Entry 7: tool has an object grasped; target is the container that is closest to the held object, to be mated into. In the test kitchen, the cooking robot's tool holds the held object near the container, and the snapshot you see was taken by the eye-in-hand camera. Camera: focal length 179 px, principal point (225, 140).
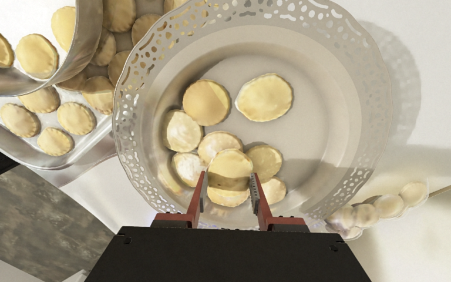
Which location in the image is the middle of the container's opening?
(259, 147)
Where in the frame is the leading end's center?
(229, 173)
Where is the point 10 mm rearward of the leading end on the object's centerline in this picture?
(229, 178)
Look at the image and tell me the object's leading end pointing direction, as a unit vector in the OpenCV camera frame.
[0.01, -0.33, 0.94]
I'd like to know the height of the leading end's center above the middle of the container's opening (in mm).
9.8
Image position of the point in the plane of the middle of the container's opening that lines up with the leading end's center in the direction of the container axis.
(229, 168)
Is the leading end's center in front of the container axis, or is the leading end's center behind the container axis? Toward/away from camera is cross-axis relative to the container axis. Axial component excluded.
behind
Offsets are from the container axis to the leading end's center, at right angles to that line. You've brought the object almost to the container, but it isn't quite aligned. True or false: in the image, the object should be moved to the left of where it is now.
False
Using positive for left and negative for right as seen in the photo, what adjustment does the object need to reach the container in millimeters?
-36.5 mm
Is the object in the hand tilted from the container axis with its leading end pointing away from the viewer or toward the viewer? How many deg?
6° away
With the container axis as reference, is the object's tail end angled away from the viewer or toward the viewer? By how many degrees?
6° toward
